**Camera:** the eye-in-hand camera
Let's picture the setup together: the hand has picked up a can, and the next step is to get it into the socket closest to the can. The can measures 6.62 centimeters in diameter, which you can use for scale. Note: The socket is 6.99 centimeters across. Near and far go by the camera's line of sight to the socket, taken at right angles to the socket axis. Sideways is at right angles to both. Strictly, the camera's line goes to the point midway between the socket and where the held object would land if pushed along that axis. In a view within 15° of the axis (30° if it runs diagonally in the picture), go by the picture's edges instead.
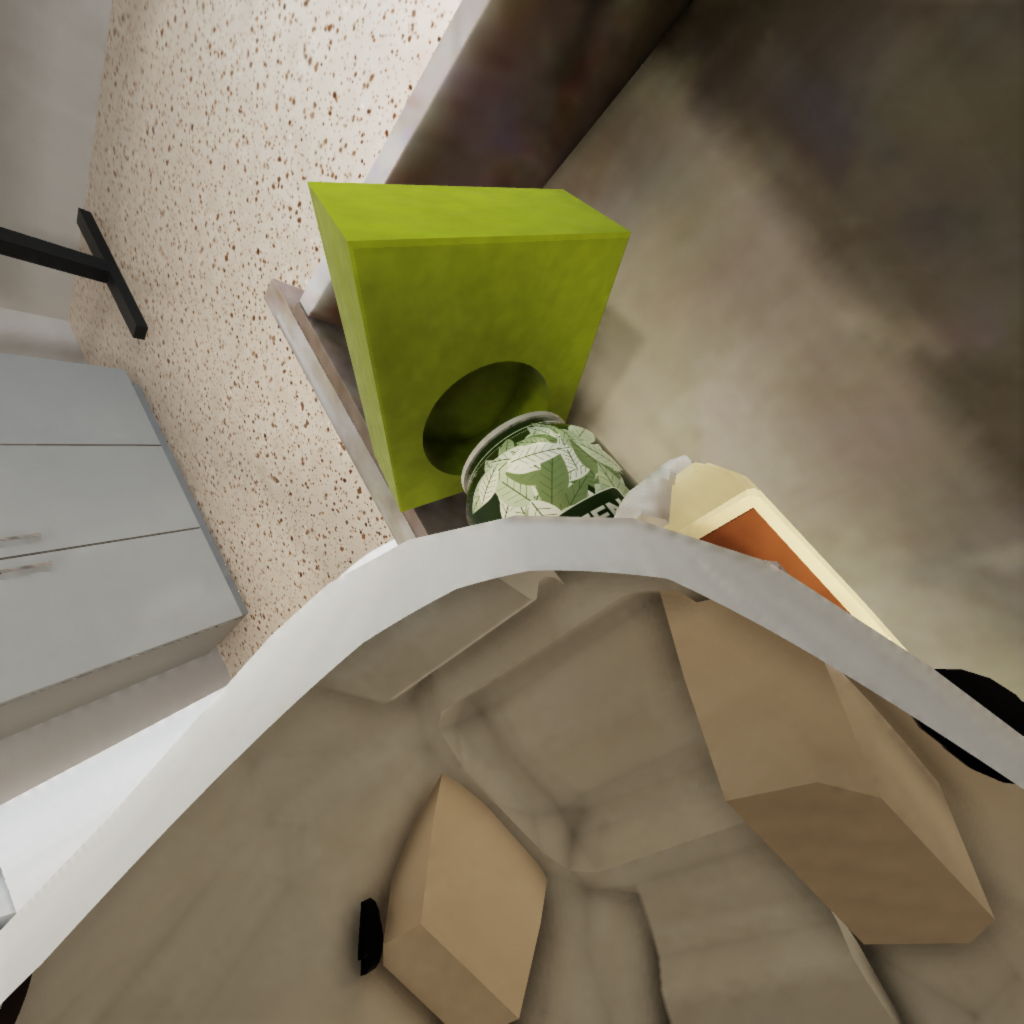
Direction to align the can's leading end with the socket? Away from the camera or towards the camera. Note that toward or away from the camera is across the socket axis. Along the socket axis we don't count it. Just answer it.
away
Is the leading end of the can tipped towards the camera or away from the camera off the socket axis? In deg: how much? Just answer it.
1.3° towards
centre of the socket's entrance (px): [489, 425]
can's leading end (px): [514, 458]
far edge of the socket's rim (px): [512, 457]
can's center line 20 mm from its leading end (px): [537, 491]
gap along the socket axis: 28 mm
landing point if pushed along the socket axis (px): [487, 420]
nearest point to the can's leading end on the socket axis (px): [516, 463]
